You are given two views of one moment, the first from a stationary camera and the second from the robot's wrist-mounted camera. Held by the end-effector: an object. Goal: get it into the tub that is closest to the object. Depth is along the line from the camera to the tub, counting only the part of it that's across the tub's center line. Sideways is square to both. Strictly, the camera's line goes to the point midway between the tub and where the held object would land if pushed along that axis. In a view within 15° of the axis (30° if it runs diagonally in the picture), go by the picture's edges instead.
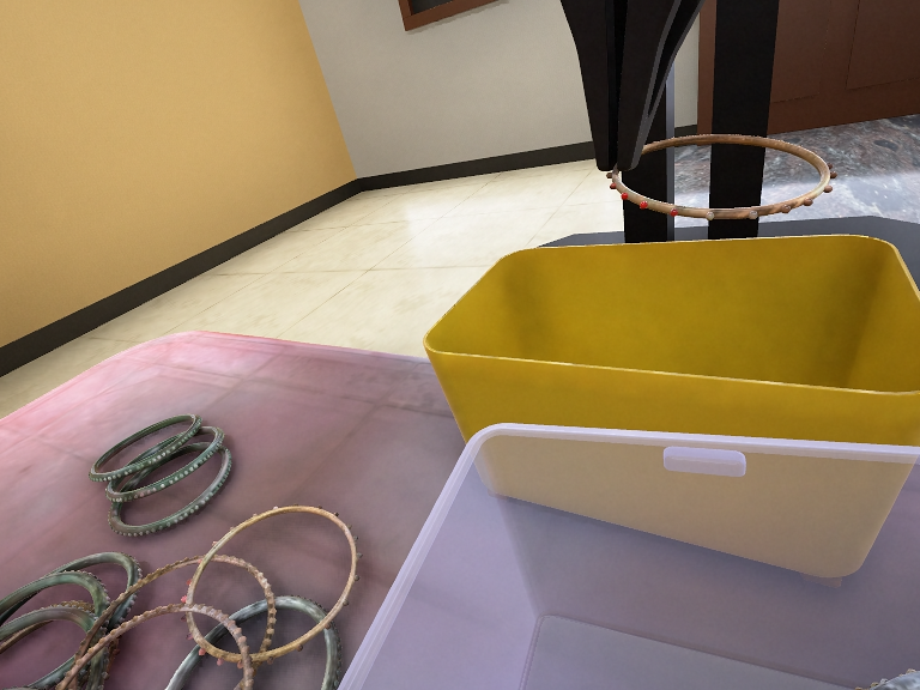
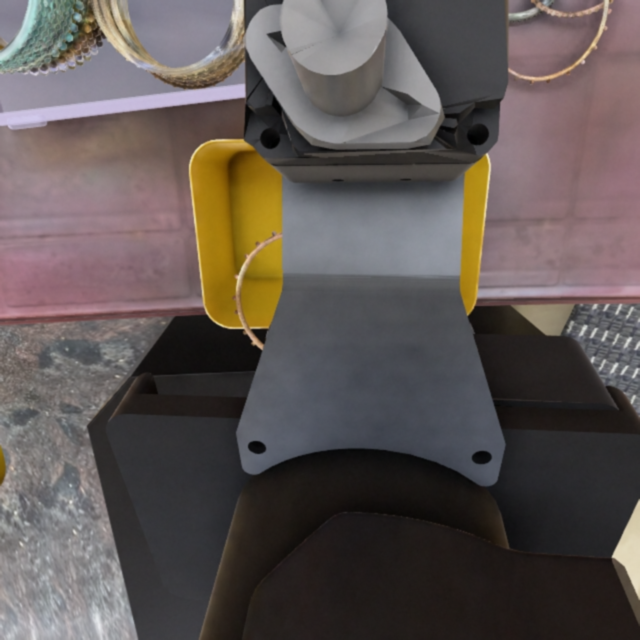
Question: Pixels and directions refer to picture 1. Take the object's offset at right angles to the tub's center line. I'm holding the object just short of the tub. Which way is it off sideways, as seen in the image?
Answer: Right.
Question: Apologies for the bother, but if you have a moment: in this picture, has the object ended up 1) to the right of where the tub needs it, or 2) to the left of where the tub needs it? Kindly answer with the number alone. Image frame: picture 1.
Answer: 1
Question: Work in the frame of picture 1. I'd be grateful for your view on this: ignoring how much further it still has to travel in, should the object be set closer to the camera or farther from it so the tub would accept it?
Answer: closer
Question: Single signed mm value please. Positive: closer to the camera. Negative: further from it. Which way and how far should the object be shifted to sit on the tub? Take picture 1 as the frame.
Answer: 15.8
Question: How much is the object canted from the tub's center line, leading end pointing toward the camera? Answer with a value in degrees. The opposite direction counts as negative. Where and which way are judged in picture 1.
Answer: -8
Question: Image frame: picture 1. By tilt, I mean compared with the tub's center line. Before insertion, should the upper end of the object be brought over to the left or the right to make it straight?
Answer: left
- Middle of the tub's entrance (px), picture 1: (643, 294)
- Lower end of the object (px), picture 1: (711, 175)
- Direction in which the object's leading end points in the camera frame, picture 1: [0.14, 0.75, 0.64]
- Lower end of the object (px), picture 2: (304, 299)
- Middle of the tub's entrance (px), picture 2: (340, 239)
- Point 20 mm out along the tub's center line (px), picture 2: (343, 248)
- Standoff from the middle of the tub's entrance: 29.2 mm
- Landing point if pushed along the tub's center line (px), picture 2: (304, 279)
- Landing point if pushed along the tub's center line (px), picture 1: (708, 269)
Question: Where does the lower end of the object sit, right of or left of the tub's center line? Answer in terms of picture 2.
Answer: Left
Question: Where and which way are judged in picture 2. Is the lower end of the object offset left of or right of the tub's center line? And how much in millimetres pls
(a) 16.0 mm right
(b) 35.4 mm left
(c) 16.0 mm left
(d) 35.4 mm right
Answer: c
